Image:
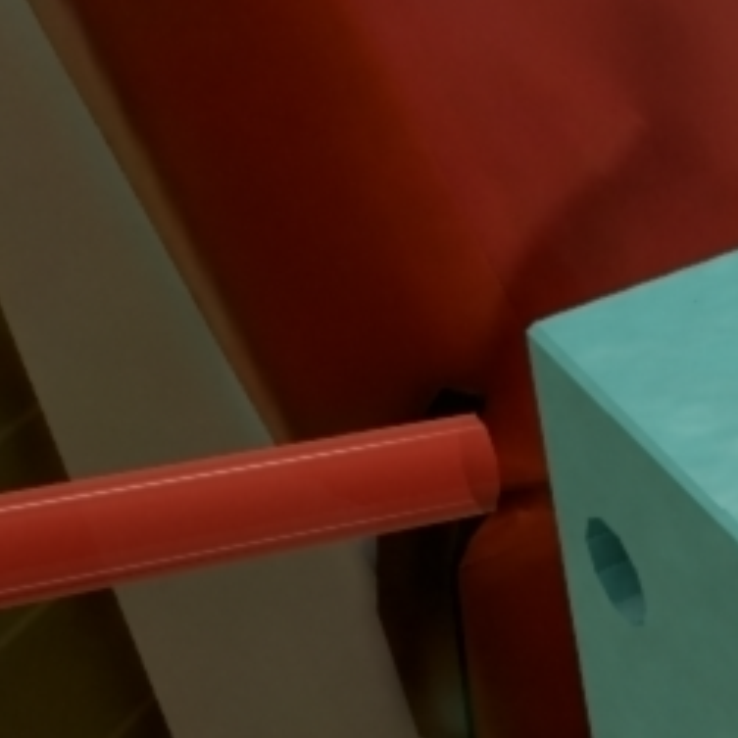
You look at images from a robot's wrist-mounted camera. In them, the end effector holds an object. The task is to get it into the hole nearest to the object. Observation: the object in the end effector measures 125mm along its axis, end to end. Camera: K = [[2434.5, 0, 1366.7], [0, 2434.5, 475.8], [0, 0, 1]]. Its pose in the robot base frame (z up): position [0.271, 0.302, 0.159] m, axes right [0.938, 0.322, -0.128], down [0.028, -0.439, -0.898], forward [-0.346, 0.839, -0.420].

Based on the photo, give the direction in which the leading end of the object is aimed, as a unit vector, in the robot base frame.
[0.49, 0.85, -0.19]
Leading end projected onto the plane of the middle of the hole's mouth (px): (582, 423)
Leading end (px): (479, 463)
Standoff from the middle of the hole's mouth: 6.0 mm
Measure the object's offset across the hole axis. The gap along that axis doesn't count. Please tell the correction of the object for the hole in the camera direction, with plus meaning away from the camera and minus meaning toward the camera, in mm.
+5.2 mm
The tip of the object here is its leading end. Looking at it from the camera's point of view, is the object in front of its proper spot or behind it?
front
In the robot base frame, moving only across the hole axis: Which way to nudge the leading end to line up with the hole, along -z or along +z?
-z
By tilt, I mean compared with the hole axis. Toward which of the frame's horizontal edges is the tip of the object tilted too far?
Toward the bottom edge
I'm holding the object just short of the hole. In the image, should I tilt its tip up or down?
Up
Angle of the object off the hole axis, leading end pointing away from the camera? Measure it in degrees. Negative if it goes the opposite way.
4
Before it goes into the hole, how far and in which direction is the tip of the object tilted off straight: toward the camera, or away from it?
4° away from the camera
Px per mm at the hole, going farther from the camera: 5.6
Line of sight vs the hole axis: 72°
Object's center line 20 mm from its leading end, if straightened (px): (92, 612)
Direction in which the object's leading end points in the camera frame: [0.76, -0.18, 0.62]
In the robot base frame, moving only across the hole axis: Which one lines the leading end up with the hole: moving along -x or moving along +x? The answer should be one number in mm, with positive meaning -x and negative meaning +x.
1.3
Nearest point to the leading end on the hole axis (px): (517, 613)
